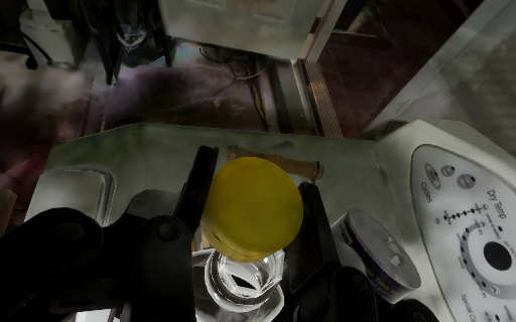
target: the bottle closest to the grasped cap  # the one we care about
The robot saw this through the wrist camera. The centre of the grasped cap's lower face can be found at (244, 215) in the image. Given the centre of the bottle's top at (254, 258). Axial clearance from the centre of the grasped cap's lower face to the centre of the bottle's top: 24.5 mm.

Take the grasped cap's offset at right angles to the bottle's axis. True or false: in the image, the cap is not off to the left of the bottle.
False

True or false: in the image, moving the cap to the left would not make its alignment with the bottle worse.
False

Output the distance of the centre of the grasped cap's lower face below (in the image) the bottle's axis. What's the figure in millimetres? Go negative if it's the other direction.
-10.3

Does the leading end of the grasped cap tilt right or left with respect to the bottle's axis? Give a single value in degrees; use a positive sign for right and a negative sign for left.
-8

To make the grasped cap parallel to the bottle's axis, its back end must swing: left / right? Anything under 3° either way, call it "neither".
left

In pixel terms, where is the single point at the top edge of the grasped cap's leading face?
(245, 175)

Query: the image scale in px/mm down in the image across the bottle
2.4

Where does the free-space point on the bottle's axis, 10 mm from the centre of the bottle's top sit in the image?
(259, 253)

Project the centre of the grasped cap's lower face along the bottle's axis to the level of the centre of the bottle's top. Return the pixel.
(233, 234)

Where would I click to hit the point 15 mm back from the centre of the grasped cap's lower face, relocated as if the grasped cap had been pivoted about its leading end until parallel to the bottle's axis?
(252, 200)

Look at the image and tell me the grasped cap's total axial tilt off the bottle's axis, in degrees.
8°
